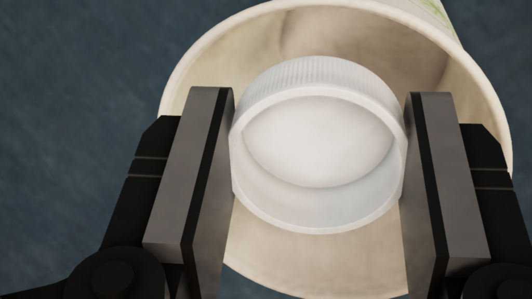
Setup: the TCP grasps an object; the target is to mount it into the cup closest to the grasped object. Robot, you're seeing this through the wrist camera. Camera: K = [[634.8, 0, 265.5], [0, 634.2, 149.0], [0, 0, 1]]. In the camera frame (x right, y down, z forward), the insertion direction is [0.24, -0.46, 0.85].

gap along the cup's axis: 8 mm
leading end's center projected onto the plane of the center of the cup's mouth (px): [324, 106]
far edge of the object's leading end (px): [295, 183]
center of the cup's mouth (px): [322, 169]

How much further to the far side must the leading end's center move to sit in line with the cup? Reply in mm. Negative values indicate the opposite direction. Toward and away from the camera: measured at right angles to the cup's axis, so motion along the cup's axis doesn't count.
14

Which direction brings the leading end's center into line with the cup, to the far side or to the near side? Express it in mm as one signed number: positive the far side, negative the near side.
14
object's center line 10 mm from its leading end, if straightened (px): [308, 148]
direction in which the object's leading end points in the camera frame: [0.09, -0.60, 0.80]
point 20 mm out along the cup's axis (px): [304, 222]
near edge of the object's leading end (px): [343, 55]

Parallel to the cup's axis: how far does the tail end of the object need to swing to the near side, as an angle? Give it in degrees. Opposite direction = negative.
6

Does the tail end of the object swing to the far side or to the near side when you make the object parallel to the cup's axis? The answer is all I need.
near side
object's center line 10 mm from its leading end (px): [316, 156]
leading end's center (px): [317, 124]
